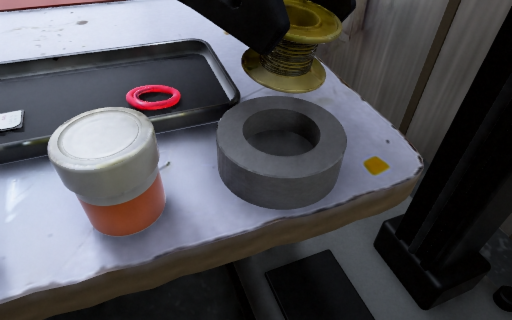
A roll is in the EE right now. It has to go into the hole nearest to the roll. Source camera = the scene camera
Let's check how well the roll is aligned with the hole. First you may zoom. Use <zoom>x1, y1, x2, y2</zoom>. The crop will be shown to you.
<zoom>160, 0, 400, 240</zoom>
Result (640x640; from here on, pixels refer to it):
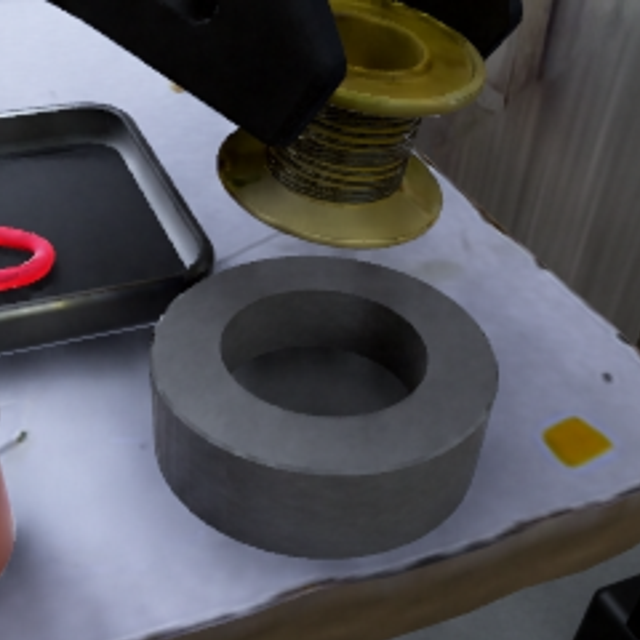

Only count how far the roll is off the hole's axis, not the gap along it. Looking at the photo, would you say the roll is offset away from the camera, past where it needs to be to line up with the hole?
Yes

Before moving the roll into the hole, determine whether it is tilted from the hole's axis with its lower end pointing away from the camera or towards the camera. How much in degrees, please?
3 degrees away
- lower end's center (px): [329, 183]
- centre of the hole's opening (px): [323, 348]
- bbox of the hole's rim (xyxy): [219, 289, 427, 417]
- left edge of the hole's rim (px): [220, 338]
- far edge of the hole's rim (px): [329, 289]
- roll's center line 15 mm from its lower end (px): [354, 80]
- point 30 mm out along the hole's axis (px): [342, 172]
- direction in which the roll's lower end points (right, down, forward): [-0.16, 0.68, 0.71]
